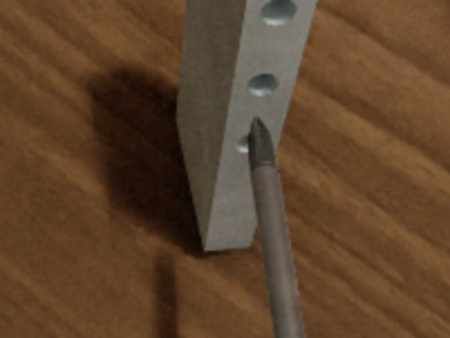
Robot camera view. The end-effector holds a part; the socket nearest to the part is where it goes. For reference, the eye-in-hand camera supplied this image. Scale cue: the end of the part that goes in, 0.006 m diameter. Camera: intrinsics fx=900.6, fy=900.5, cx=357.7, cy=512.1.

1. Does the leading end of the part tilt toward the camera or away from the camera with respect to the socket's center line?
away
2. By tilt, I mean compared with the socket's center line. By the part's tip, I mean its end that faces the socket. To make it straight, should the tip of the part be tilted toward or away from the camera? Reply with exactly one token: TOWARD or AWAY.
TOWARD
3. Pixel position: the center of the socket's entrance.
(262, 84)
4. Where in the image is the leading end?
(255, 117)
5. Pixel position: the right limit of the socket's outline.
(278, 80)
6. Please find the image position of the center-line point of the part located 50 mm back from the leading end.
(286, 323)
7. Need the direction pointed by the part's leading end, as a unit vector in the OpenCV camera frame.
[-0.16, -0.93, 0.32]
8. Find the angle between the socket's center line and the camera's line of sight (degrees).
56°
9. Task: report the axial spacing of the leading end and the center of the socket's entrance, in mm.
6.0 mm
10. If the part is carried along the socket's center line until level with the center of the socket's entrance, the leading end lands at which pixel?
(249, 92)
